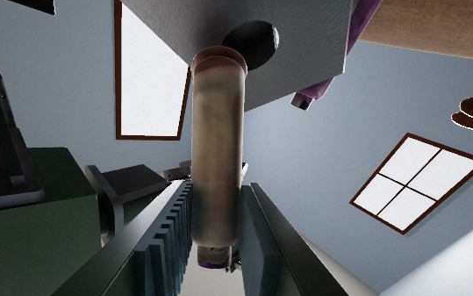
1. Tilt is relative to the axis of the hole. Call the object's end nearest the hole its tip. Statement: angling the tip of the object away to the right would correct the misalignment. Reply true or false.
false

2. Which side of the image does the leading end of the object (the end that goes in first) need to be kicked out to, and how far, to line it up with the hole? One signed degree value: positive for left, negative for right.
9°

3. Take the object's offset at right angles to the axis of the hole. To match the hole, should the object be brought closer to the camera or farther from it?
Farther

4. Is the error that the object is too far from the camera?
No

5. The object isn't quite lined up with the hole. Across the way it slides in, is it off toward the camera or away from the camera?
toward

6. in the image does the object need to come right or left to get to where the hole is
right

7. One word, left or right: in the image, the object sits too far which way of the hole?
left

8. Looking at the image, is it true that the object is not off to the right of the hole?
Yes
